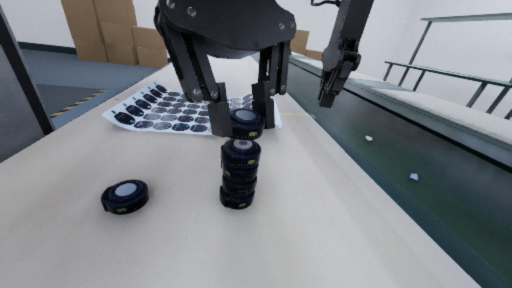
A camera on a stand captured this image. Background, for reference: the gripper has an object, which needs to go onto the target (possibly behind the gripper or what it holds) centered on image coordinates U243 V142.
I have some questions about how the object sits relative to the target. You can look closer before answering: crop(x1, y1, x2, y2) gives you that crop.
crop(200, 90, 300, 190)
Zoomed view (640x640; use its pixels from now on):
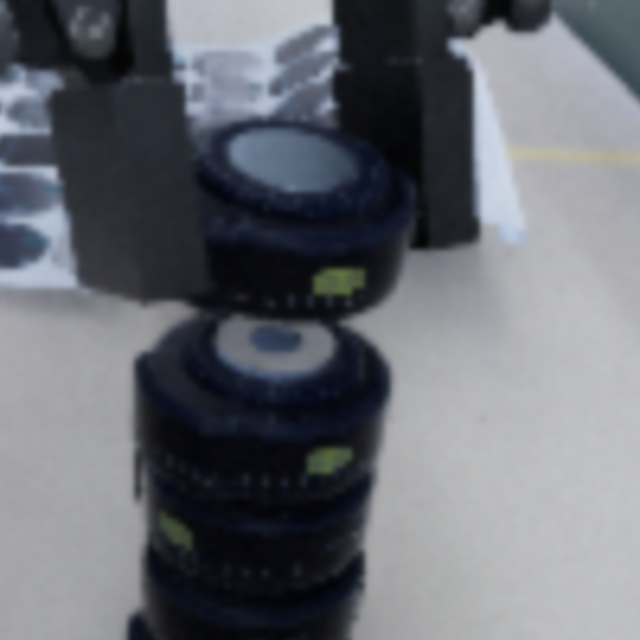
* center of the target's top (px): (275, 337)
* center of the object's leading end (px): (269, 253)
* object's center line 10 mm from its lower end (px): (281, 176)
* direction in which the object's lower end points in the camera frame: [-0.17, 0.81, 0.56]
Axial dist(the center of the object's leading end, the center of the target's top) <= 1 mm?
no
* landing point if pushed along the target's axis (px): (261, 335)
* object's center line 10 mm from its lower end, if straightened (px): (277, 172)
